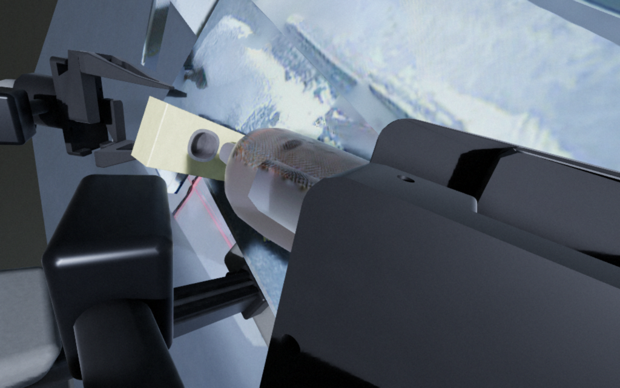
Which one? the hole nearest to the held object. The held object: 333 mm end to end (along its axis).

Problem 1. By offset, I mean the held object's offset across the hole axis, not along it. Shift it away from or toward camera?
Toward
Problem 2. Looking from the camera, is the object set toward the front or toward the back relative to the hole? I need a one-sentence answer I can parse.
It is set toward the back.
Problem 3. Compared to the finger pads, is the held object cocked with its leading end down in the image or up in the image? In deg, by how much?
Down, 1°
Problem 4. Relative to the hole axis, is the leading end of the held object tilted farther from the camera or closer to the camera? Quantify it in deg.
Closer, 1°
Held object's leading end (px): [228, 152]
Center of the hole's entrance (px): [204, 145]
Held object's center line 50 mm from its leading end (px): [272, 175]
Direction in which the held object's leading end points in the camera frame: [-0.77, -0.39, 0.51]
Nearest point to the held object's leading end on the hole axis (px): [215, 151]
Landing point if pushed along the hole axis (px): [216, 146]
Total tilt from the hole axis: 1°
